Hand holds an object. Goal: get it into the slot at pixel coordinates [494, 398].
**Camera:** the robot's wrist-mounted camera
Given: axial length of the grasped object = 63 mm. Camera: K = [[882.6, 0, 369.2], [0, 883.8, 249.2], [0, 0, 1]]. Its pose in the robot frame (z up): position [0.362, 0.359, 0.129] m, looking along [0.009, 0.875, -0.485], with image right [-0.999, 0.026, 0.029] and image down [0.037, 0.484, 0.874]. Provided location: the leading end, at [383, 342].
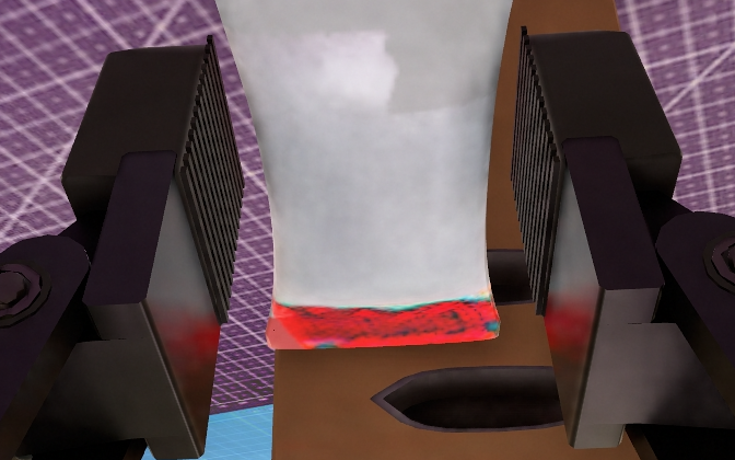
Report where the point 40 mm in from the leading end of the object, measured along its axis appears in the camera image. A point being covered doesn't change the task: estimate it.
[367, 82]

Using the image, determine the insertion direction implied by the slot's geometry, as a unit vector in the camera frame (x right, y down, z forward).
[0.03, 0.48, 0.87]

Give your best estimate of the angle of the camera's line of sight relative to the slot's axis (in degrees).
20°

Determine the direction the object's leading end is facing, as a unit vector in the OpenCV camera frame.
[0.04, 0.63, 0.77]

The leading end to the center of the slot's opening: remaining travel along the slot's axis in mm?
22.2 mm

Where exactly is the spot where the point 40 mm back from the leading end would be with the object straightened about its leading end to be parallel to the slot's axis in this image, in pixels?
[376, 147]

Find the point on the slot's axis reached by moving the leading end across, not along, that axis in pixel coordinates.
[512, 335]

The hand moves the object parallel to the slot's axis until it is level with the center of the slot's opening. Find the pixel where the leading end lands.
[385, 404]

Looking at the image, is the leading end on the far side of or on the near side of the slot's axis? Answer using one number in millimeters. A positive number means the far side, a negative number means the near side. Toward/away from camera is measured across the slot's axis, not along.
-3.2

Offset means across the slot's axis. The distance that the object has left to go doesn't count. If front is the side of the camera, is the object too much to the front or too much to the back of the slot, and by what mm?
Too much to the front, 3.2 mm.

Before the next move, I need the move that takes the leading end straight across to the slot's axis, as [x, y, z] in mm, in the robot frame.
[-15.6, 0.0, -0.3]

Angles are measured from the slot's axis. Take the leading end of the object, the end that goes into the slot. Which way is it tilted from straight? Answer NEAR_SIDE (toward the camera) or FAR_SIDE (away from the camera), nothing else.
NEAR_SIDE

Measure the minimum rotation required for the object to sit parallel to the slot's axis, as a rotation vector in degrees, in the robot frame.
[-10, 0, -1]
